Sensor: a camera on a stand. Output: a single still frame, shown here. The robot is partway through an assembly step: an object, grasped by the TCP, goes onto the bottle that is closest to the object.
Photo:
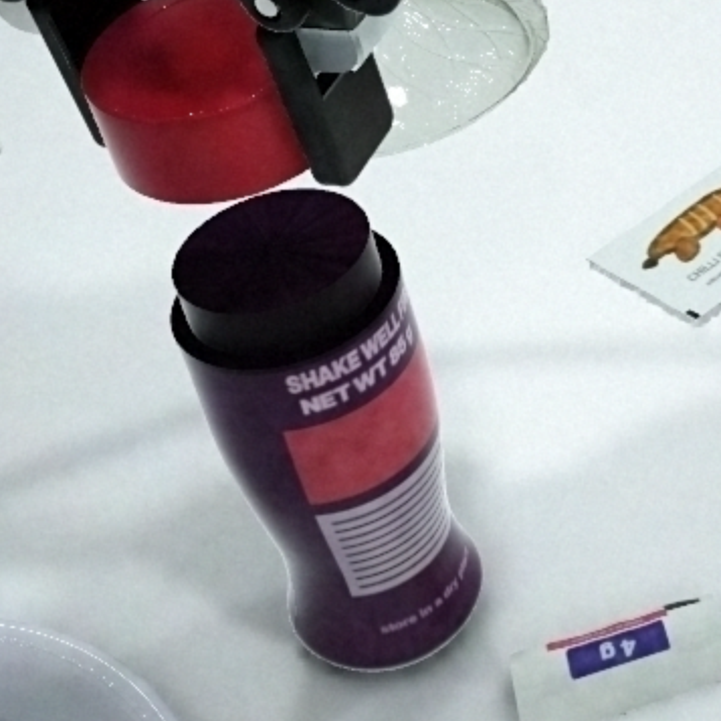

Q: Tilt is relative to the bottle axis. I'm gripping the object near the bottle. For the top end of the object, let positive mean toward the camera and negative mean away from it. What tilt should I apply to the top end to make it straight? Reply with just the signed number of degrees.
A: -3
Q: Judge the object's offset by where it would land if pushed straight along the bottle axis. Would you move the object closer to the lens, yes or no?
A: No
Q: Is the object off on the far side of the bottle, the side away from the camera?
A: No
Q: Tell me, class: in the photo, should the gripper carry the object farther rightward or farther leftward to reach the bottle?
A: It should carry it farther leftward.
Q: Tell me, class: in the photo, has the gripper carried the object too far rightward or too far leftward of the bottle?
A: It has carried it too far rightward.
